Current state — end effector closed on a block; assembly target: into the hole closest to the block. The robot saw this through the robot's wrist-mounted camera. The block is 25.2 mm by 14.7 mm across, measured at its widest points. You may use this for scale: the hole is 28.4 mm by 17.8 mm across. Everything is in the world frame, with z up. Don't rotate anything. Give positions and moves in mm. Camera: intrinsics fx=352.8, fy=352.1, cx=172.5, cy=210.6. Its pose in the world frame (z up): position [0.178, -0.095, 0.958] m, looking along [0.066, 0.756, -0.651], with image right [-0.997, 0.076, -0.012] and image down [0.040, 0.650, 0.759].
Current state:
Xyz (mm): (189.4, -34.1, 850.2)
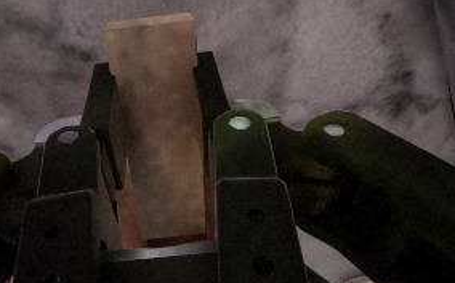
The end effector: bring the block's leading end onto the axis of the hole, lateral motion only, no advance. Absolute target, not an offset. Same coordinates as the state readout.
(189.3, -34.1, 848.4)
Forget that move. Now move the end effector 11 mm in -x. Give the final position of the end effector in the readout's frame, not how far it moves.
(178.4, -34.1, 850.2)
